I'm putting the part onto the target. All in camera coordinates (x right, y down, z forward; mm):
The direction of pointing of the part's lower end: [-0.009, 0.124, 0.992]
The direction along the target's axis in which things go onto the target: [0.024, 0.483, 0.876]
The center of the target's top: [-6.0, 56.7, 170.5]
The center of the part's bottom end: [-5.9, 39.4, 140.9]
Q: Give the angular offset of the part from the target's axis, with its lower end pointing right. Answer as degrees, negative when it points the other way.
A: -2
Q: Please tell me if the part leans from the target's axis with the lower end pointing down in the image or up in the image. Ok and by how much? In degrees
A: up, 22 degrees
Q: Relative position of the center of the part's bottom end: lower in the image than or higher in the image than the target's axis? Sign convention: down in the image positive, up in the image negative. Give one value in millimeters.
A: -0.9
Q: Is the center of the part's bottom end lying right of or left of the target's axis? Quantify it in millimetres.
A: right, 0.9 mm
